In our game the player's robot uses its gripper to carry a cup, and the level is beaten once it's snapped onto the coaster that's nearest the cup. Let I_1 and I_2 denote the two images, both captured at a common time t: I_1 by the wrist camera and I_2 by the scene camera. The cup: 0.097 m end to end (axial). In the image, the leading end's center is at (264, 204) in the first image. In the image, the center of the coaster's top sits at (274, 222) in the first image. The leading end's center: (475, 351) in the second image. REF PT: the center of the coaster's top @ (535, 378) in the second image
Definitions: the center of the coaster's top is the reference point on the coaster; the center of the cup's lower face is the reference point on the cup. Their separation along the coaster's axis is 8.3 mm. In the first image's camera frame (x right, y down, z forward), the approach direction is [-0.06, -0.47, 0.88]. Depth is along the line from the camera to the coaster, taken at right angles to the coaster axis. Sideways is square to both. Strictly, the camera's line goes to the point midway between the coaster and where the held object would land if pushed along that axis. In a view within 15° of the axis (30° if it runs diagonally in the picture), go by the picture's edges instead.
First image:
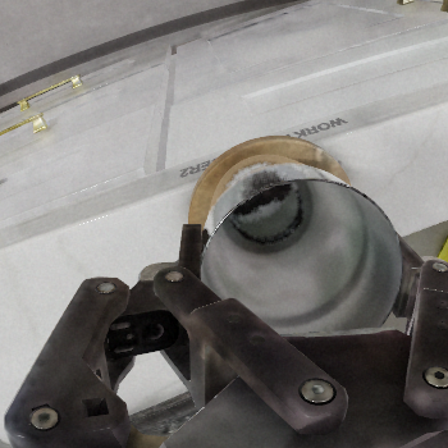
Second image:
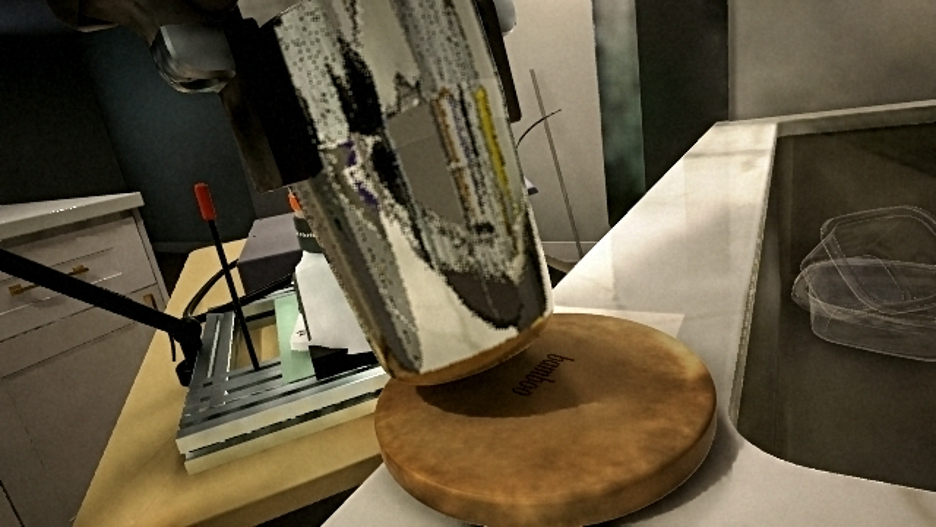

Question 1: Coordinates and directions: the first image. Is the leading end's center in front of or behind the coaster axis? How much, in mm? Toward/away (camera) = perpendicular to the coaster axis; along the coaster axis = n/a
18 mm in front
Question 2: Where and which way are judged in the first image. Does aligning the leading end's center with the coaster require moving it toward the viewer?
No
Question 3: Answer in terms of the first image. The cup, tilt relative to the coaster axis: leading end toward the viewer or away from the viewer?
Away
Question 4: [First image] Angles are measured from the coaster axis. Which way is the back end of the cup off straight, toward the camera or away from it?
Toward the camera, by 14.9°.
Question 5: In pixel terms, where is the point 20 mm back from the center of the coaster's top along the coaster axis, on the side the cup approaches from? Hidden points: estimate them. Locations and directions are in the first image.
(281, 241)
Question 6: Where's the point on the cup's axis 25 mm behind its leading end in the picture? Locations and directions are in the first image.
(271, 217)
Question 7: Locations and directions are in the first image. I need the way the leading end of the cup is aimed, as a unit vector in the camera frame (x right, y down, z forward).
[-0.01, -0.23, 0.97]
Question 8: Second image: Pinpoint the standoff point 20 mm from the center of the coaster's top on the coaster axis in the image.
(527, 316)
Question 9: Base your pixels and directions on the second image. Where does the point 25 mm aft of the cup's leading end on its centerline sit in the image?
(446, 276)
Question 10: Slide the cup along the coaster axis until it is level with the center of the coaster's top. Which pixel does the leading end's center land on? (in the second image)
(479, 375)
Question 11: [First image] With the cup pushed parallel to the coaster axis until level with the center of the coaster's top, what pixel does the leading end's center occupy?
(261, 197)
